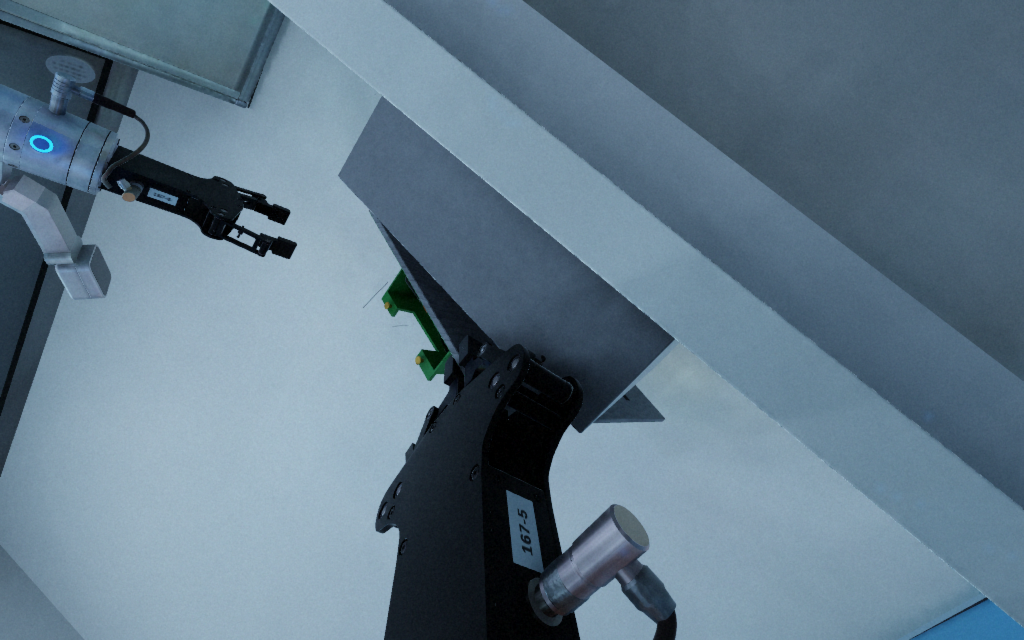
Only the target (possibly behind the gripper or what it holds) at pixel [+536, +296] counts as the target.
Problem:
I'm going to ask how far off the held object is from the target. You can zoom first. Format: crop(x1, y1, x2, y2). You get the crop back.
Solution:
crop(100, 50, 690, 640)
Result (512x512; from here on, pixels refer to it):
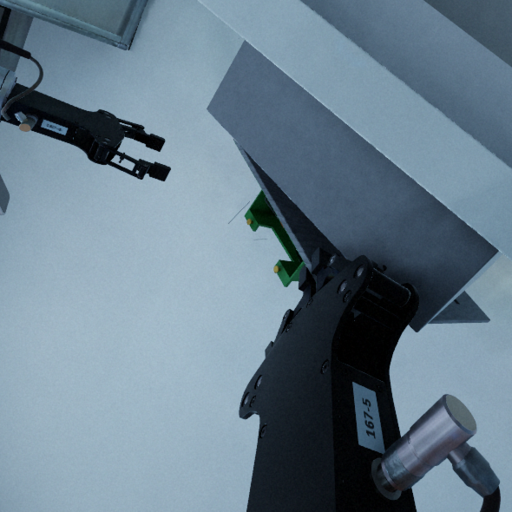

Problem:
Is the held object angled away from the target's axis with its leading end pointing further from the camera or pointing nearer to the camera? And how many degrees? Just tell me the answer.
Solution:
0°

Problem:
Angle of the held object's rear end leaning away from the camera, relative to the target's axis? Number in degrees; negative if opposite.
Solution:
0

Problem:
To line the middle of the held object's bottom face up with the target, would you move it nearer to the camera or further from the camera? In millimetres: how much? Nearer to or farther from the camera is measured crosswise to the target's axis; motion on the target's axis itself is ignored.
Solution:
Can't tell exactly from this view: somewhere between 2 mm further and 19 mm further. I'd look again from closer, or from another side.

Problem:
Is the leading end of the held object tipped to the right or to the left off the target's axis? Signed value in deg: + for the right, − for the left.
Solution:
1

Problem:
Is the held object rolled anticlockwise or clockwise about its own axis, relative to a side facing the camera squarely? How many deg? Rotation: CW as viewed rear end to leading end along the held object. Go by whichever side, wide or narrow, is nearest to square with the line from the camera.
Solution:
anticlockwise, 33°

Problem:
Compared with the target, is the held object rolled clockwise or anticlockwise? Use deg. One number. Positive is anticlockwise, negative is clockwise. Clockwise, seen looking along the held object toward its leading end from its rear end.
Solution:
17
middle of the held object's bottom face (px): [378, 238]
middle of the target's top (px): [378, 213]
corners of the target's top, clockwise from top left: [204, 108], [365, 168], [481, 275], [416, 335]
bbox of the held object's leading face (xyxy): [235, 135, 490, 321]
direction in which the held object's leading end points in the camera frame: [0.61, -0.72, -0.31]
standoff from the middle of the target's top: 16 mm
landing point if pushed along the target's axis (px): [389, 224]
